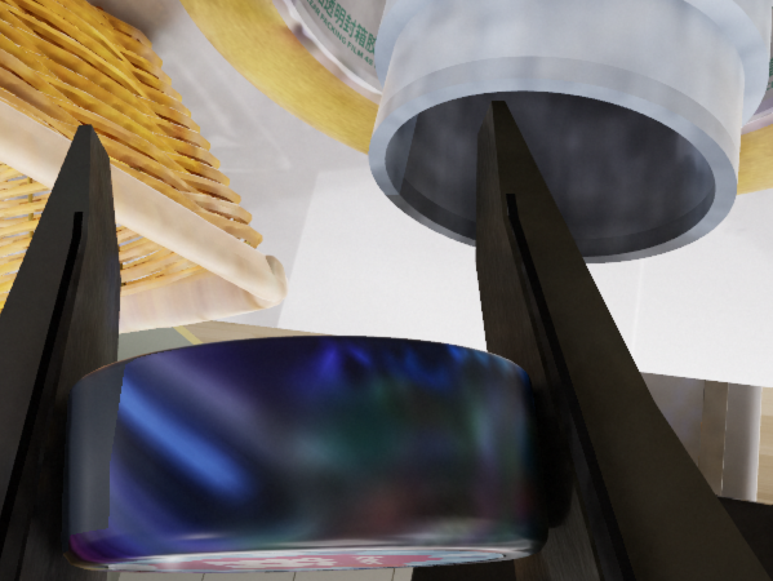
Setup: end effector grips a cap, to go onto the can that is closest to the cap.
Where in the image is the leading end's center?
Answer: [299, 397]
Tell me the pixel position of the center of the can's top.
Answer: [540, 185]
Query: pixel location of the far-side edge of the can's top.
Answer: [510, 257]
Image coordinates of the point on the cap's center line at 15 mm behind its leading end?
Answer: [303, 540]
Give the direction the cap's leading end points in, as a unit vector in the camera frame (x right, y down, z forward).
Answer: [-0.03, -0.93, 0.36]
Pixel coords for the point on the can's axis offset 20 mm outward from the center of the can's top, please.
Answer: [514, 349]
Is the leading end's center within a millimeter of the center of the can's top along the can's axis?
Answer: no
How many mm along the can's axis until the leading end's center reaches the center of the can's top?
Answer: 29.2 mm
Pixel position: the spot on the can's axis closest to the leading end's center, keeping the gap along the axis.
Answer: [500, 433]
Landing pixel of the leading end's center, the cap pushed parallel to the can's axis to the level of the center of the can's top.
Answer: [356, 169]
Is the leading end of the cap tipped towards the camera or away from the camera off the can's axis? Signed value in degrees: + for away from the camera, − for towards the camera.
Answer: -2.9
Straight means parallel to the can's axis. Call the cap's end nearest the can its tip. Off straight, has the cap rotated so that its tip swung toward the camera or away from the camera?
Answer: Toward the camera
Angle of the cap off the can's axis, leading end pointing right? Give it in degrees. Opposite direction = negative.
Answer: -15.7
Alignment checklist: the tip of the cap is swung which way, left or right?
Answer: left
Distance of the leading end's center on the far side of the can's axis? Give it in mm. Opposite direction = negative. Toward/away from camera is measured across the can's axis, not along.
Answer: 4.2
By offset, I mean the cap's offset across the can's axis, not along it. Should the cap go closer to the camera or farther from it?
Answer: Closer
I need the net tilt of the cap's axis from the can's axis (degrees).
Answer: 16.0°
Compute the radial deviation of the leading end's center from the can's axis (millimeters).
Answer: 21.7 mm
